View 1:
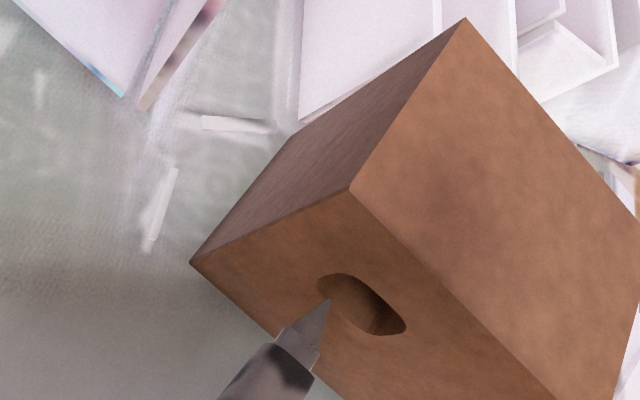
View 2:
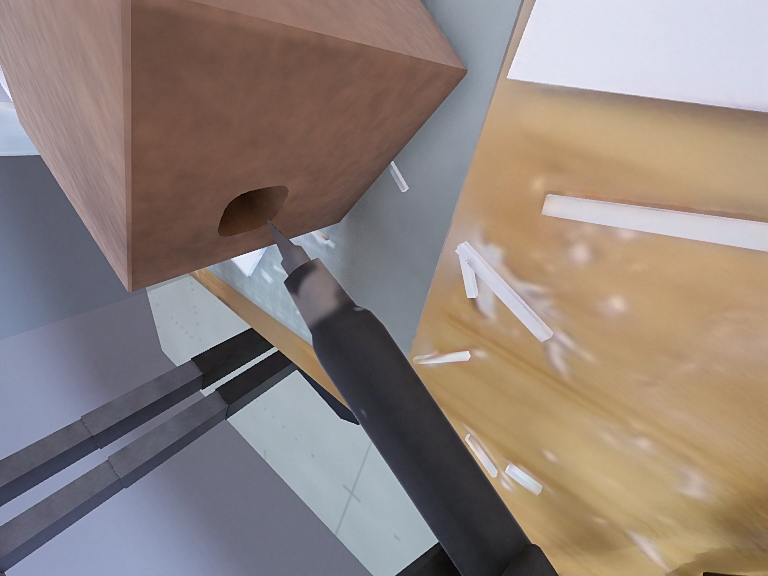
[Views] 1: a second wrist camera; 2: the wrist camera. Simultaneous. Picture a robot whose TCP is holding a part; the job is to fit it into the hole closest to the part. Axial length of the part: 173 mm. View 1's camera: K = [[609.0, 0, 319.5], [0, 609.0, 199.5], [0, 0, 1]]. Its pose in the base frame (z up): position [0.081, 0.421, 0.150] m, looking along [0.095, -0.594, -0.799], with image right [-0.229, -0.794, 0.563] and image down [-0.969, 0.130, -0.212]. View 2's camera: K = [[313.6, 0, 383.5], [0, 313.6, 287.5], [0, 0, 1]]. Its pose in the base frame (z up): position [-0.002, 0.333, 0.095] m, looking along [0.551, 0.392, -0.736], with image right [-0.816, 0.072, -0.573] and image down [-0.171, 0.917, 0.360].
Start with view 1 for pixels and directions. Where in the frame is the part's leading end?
(329,299)

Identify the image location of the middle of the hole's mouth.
(359,305)

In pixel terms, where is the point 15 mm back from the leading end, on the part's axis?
(290,358)

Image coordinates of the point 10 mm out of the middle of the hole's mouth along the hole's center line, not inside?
(336,345)

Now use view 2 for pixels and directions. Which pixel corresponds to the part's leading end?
(267,220)

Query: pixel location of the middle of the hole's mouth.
(253,212)

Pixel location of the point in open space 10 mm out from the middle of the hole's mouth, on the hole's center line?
(275,245)

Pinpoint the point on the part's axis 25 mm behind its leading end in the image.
(319,298)

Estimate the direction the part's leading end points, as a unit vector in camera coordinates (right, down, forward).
[-0.56, -0.83, -0.01]

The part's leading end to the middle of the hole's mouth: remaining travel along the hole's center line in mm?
1.1 mm

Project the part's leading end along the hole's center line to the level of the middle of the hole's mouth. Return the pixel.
(265,217)

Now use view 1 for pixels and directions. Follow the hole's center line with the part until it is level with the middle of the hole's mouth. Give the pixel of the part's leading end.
(332,295)

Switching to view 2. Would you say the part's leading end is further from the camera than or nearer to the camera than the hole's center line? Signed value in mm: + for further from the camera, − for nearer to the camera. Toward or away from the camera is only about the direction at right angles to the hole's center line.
6.2

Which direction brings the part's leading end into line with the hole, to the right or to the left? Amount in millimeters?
1.7 mm left

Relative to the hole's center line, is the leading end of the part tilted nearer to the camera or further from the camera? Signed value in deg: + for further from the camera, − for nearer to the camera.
-2

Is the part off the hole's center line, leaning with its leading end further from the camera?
no

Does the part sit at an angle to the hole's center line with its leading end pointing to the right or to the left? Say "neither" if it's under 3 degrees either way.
neither

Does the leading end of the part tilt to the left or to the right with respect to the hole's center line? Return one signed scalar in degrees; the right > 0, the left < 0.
-1
